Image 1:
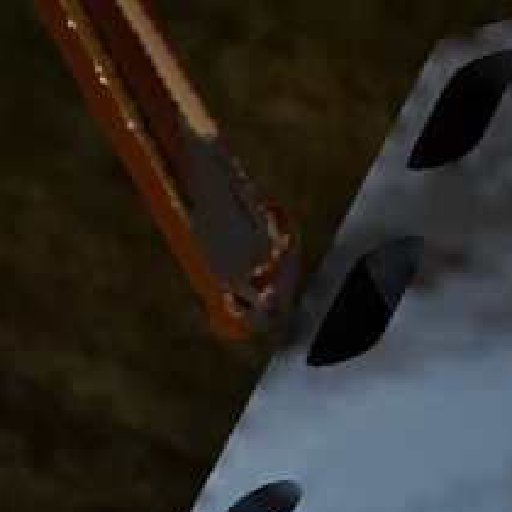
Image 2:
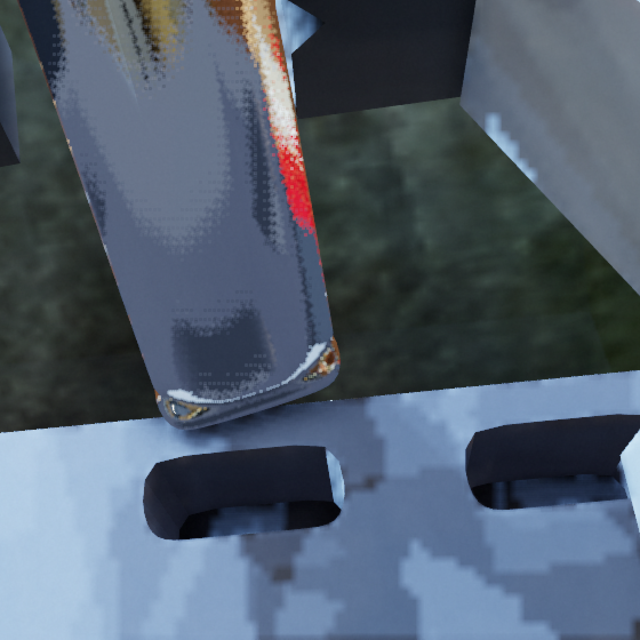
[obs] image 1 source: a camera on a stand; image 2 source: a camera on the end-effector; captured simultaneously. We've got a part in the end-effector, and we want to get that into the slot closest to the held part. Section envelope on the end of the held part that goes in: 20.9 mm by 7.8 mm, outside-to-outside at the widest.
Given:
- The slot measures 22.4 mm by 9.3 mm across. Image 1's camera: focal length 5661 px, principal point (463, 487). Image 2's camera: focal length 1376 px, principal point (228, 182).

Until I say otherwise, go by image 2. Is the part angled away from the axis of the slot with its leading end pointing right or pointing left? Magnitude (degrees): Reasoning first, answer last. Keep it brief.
Leading end at (250, 383)
50 mm back along its center line: (202, 198)
If it were straight, that would be at (194, 200)
The difference has a component of 8.7 px right
At about 12.5 px/mm, that's 8.7 / 12.5 = 0.7 mm
Its tail end leans asin(0.7 / 50) = 1° that way, so its leading end points left
Final answer: 1 degree left

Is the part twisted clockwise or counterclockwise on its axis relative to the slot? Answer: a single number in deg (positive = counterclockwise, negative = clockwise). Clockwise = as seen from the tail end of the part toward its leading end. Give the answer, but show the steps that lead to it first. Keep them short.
Across its leading end, its midline runs from (172, 407) to (328, 359)
Matched to the slot, that would run from (169, 391) to (331, 375)
So it's rolled about 12° counterclockwise
Final answer: 12

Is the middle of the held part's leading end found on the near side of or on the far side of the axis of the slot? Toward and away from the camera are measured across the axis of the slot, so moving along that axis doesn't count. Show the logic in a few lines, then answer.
Image 2: leading end at (250, 383), slot at (242, 491)
Image 1: leading end at (269, 300), slot at (367, 300)
Let g be the gap along the axis, d the offset away from image 2's camera, and s the offset to the right in image 2
s ≈ 4.9 mm
In image 2 it looks 10.6 mm out along the axis: 0.24 g + 0.97 d - 0.06 s = 10.6
In image 1 it looks 5.0 mm out along the axis: 0.91 g + 0.13 d + 0.4 s = 5.0
Solving: g = 1.8 mm, d = 10.8 mm
Final answer: Far side

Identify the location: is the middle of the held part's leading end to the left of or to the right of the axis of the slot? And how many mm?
4.9 mm right
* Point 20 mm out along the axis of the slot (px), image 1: (277, 144)
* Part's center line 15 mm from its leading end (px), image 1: (202, 184)
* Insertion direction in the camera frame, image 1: [0.44, 0.77, 0.45]
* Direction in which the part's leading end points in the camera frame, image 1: [0.44, 0.78, 0.44]
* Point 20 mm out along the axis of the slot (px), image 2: (223, 446)
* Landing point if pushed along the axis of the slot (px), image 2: (251, 388)
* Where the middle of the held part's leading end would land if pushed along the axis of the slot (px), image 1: (277, 315)
